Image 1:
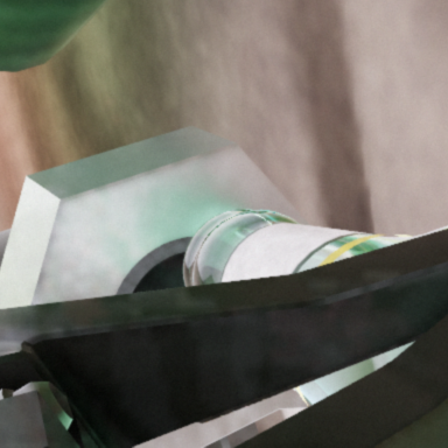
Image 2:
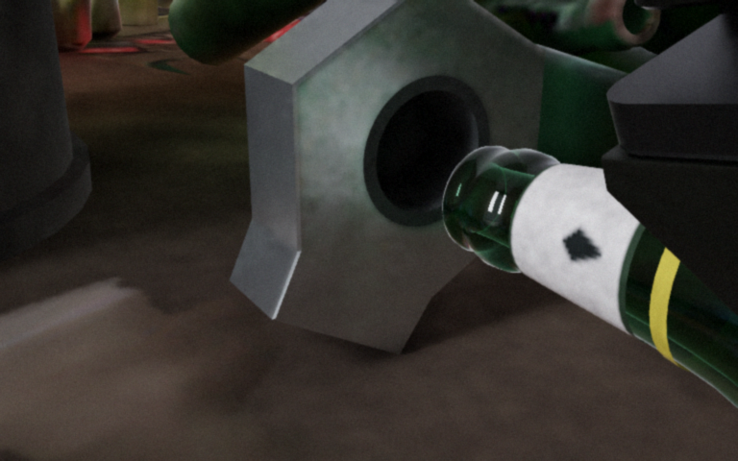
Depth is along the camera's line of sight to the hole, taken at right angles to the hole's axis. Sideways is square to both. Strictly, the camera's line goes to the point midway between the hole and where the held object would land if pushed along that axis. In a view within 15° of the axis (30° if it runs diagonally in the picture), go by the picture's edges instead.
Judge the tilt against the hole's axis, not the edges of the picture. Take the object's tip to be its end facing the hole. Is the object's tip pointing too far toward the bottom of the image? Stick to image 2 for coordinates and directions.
Yes
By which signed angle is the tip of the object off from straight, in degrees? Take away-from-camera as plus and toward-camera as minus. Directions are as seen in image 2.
-4°
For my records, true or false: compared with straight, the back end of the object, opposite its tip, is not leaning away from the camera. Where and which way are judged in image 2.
False
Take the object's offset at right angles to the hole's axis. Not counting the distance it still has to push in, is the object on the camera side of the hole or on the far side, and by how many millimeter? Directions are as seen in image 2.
On the far side, 14.8 mm.
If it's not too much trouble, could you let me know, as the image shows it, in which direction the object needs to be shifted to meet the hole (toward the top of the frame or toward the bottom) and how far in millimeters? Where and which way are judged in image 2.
Toward the top of the frame, 4.8 mm
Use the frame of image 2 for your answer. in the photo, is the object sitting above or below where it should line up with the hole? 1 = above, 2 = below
2
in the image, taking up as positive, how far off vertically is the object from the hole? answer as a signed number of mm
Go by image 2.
-4.8 mm
